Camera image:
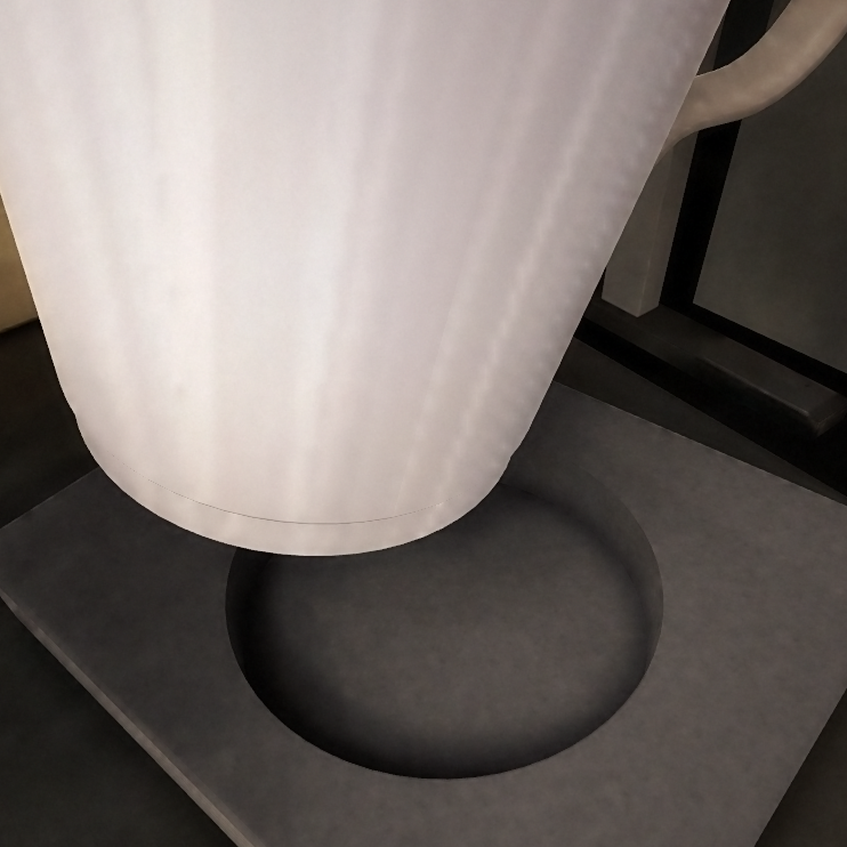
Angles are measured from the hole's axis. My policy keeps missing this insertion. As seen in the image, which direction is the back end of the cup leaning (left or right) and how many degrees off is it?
Right, 12 degrees

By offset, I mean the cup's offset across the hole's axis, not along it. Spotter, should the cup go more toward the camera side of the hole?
Yes

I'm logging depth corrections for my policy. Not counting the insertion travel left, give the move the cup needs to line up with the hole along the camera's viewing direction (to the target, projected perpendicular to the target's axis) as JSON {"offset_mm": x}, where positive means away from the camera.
{"offset_mm": -19.2}

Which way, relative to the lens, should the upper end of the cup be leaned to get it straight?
Away from the lens

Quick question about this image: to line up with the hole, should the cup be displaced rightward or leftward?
It should be displaced rightward.

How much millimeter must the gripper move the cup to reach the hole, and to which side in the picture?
16.6 mm to the right
